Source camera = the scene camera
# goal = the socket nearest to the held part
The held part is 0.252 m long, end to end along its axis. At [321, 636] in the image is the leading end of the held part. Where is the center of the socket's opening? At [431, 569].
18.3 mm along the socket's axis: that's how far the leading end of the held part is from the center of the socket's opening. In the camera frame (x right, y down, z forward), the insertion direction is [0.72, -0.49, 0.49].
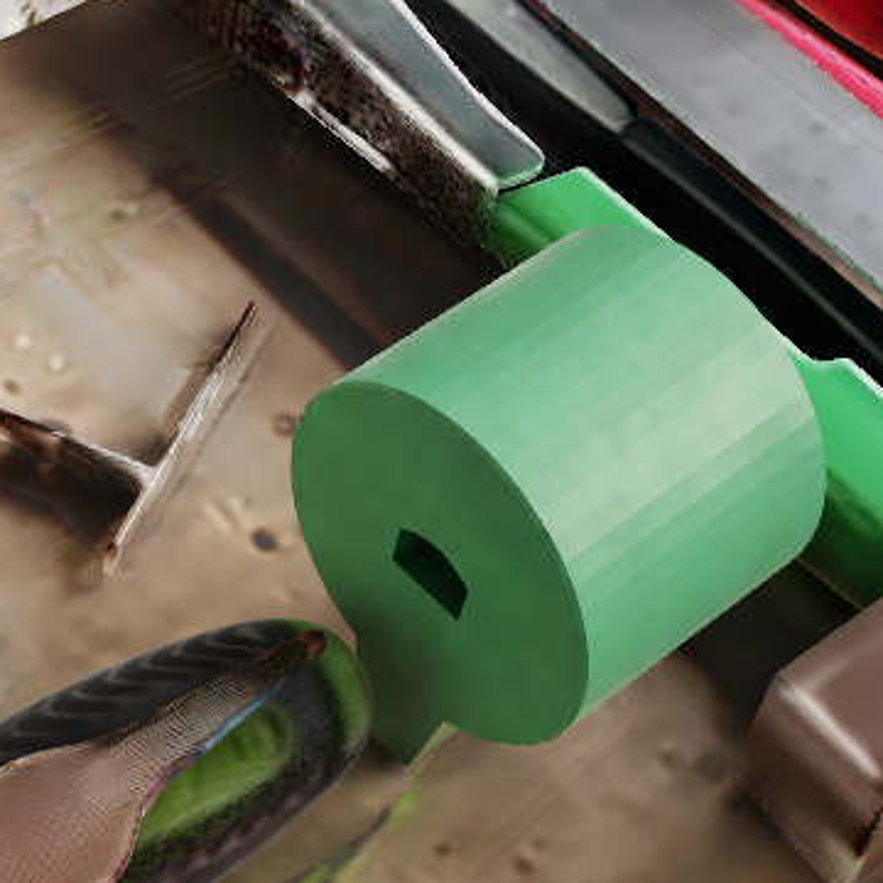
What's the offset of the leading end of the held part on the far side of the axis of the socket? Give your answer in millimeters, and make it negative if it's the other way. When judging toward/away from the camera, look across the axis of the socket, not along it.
4.6
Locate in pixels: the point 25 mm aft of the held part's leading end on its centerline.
[186, 729]
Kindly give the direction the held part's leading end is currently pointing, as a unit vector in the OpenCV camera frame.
[0.74, -0.49, 0.46]
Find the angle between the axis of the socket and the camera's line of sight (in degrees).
59
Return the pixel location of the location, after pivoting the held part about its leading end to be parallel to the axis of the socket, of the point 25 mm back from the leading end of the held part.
[188, 728]
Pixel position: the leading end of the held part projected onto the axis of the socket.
[338, 633]
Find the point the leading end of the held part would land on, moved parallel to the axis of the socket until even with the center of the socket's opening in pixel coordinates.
[413, 573]
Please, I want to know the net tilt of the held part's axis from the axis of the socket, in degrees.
2
